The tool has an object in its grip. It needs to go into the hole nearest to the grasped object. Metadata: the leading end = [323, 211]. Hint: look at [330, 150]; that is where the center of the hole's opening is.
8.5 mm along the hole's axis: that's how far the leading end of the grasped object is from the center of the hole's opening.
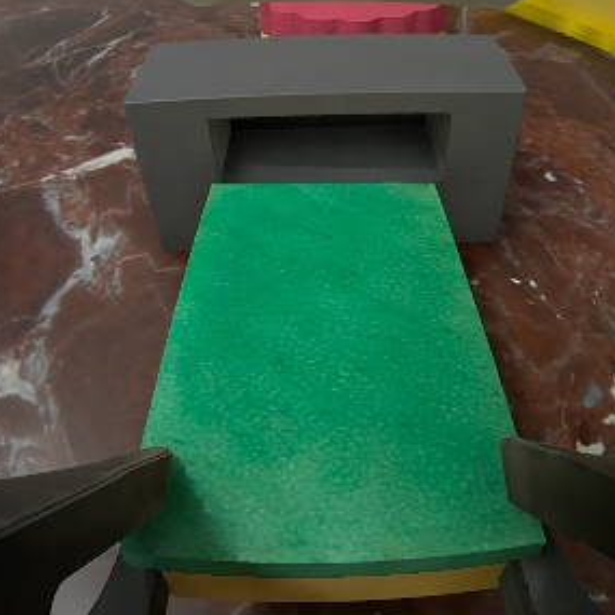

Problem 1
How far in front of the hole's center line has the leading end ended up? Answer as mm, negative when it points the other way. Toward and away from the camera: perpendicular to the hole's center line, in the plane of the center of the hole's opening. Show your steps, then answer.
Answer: Leading end at [323, 211], hole at [330, 150]
Gap along the axis ≈ 8.5 mm
Pushed straight in, it lands at [322, 194]
Its miss has a component of 43.5 px away from the viewer
Scale that way ≈ 2.52 px/mm
Offset = 43.5 / 2.52 = 17.3 mm
=> -17.3
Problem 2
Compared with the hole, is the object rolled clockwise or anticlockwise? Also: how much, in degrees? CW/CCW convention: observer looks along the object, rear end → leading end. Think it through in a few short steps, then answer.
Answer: Across its leading end, its midline runs from [215, 212] to [430, 210]
Matched to the hole, that would run from [215, 215] to [430, 208]
So it's rolled about 1° clockwise
=> 1° clockwise
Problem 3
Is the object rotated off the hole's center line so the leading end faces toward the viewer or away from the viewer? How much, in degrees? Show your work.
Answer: If it were straight, the object would be seen about 41° from end-on
It's seen about 33° from end-on
Its rear end leans 41 - 33 = 8° toward the viewer, so its leading end points away from the viewer
=> 8° away
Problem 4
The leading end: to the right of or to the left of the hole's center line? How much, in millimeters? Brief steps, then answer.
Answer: Leading end at [323, 211], hole at [330, 150]
Gap along the axis ≈ 8.5 mm
Pushed straight in, it lands at [322, 194]
Its miss has a component of 9.3 px to the left
Scale that way ≈ 3.17 px/mm
Offset = 9.3 / 3.17 = 2.9 mm
=> 2.9 mm left
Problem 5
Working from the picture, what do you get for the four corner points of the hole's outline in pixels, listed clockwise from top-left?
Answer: [206, 118], [452, 111], [443, 181], [218, 188]
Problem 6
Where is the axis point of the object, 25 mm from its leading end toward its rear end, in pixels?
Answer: [324, 260]
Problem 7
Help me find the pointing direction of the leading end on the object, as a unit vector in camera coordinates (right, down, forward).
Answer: [-0.03, -0.52, 0.85]
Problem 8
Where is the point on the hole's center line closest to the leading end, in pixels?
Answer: [331, 167]
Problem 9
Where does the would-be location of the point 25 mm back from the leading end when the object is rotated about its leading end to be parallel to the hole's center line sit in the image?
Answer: [325, 270]
